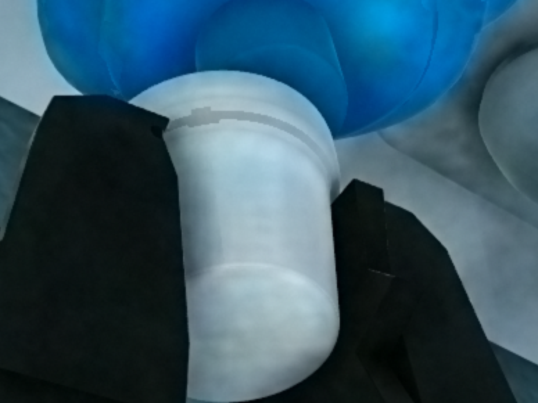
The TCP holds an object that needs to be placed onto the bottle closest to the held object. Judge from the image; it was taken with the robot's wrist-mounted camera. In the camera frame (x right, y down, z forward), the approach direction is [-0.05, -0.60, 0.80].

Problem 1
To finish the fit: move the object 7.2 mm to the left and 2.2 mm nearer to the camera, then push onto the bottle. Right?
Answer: No. That move goes the wrong way. Swing the object's tail end 7° nearer to the camera, pivoting on its leading end. Shift the object 7.2 mm to the right and 2.2 mm nearer to the camera. Then guide it straight on.
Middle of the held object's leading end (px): x=213, y=163
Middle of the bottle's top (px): x=275, y=110
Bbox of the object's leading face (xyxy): [92, 67, 332, 248]
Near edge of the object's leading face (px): x=196, y=69
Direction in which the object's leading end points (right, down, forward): [-0.08, -0.69, 0.72]
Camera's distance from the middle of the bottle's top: 13.7 cm
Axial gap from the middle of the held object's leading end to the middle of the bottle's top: 4.8 mm
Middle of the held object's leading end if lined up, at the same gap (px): x=280, y=135
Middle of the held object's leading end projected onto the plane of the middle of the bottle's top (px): x=210, y=137
